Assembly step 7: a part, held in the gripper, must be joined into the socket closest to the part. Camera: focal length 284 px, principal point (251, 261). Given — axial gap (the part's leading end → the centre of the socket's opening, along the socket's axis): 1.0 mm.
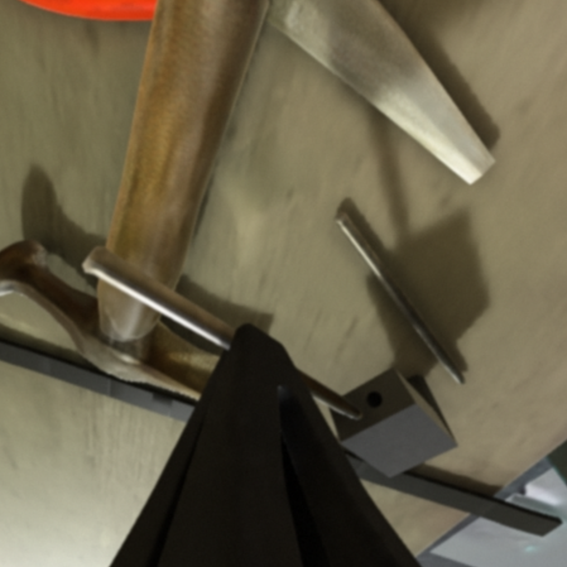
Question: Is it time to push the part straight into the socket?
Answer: No. Tilt the part's back end 4° up in the image and 5° away from the camera, pivoting on its leading end. Shift the part 7.4 mm up in the image and 1.1 mm towards the camera. Then slide it straight in.
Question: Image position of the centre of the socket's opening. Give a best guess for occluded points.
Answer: (374, 399)
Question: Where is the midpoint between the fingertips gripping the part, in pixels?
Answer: (254, 343)
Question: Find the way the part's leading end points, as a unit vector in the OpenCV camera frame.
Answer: [0.66, 0.55, 0.50]
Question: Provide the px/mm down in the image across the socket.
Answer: 3.0
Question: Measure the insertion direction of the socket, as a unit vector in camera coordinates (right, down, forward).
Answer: [0.66, 0.63, 0.41]
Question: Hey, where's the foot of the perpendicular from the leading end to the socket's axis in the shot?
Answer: (372, 398)
